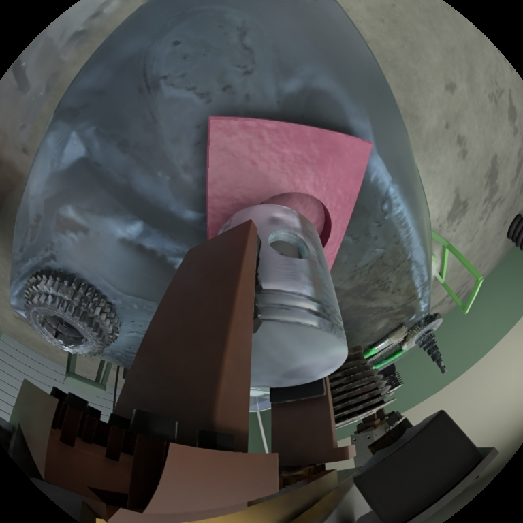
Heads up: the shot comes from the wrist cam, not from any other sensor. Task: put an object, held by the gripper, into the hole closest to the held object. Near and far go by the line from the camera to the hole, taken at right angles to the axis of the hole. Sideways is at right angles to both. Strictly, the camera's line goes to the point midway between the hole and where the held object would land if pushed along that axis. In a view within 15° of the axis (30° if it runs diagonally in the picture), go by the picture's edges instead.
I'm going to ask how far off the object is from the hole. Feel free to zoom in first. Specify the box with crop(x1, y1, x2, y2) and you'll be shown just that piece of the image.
crop(150, 110, 420, 380)
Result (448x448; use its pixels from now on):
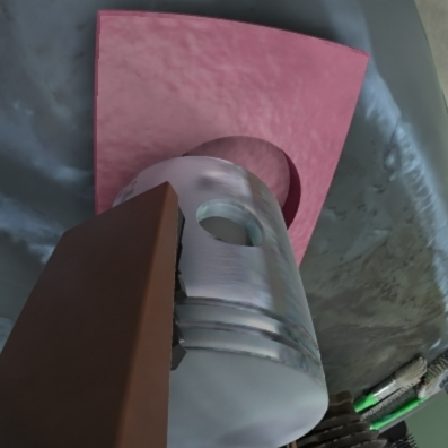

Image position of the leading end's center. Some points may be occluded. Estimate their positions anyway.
[196, 236]

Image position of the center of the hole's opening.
[229, 209]

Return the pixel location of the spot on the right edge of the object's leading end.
[281, 211]

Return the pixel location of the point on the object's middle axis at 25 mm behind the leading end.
[194, 294]

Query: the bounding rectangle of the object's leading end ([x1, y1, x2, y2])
[109, 156, 282, 296]

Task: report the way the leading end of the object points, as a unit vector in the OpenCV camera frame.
[0.04, -0.65, 0.76]

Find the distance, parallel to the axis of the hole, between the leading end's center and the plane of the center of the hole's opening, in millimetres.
13.9 mm

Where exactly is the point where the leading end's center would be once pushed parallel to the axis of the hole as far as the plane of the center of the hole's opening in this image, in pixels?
[187, 212]

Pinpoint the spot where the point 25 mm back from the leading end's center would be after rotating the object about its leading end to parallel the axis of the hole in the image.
[216, 293]

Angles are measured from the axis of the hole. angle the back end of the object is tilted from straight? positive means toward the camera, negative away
+5°

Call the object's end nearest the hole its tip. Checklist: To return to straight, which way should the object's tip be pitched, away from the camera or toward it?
The tip should be pitched 5° toward the camera.

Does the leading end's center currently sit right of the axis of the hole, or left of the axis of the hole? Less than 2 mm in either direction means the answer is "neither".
Left

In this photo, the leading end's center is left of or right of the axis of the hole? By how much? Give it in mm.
13.9 mm left

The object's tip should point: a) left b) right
a

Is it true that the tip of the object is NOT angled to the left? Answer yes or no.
yes

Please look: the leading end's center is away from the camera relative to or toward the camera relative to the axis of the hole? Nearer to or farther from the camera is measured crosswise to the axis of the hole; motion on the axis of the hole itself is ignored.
Toward

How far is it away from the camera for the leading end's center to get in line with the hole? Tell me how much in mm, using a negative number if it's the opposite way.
6.5
